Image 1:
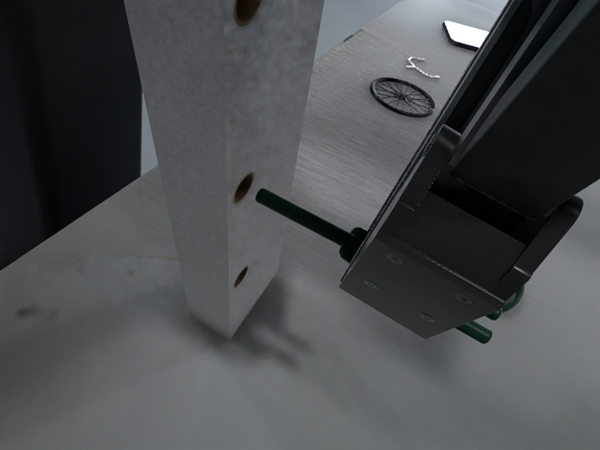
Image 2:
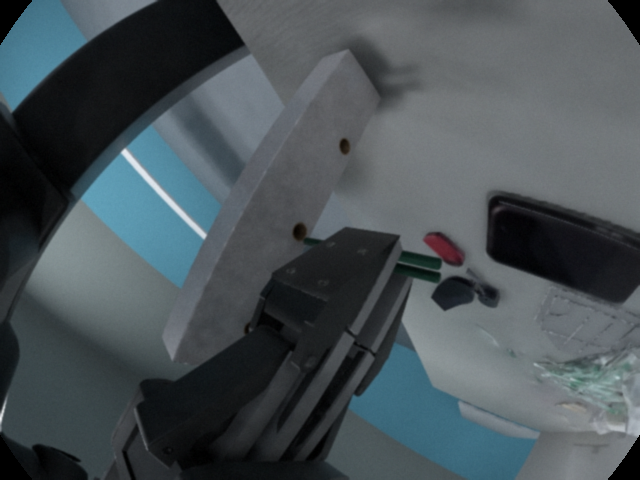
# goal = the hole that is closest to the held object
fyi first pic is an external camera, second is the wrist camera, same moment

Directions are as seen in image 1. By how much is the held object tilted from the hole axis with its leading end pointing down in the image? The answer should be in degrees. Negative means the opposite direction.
0
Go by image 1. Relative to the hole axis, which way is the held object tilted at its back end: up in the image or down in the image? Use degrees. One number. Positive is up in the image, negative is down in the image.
0
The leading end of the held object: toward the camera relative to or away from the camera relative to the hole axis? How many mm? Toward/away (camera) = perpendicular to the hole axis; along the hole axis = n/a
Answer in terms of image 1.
3.8 mm toward
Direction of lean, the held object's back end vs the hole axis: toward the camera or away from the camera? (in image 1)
away
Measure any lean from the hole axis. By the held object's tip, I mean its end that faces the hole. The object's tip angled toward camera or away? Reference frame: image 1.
toward
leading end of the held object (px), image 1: x=257, y=193
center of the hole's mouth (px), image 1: x=243, y=188
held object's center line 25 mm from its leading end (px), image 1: x=334, y=236
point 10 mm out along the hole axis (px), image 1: x=272, y=204
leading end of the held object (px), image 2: x=305, y=241
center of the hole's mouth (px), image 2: x=299, y=231
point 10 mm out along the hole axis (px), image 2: x=311, y=235
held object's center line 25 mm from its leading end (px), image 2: x=340, y=249
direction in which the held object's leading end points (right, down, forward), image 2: [-0.70, -0.15, 0.70]
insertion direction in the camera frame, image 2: [-0.69, -0.22, 0.69]
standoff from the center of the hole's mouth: 5.7 mm
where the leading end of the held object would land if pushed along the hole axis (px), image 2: x=298, y=238
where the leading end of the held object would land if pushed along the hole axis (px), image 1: x=240, y=184
